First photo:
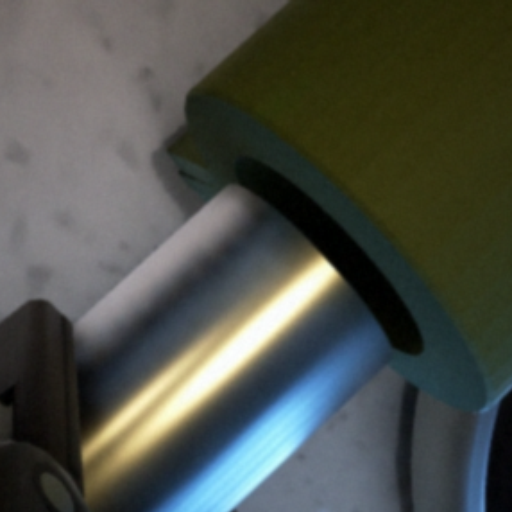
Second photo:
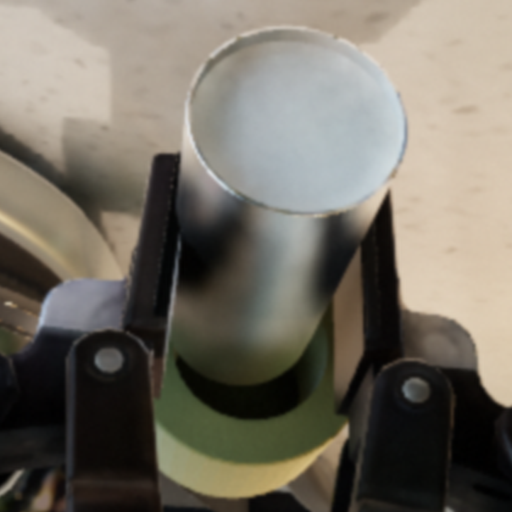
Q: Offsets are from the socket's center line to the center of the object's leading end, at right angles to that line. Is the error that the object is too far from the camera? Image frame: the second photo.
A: Yes
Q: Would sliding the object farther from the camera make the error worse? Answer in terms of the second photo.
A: Yes
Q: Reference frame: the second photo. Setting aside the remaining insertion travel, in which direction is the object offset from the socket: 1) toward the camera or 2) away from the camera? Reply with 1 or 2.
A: 2
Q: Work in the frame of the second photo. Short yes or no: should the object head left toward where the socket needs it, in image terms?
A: No
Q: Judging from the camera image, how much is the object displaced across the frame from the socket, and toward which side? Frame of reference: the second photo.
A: 4 mm toward the left
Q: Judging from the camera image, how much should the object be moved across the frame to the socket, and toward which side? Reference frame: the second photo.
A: 4 mm toward the right
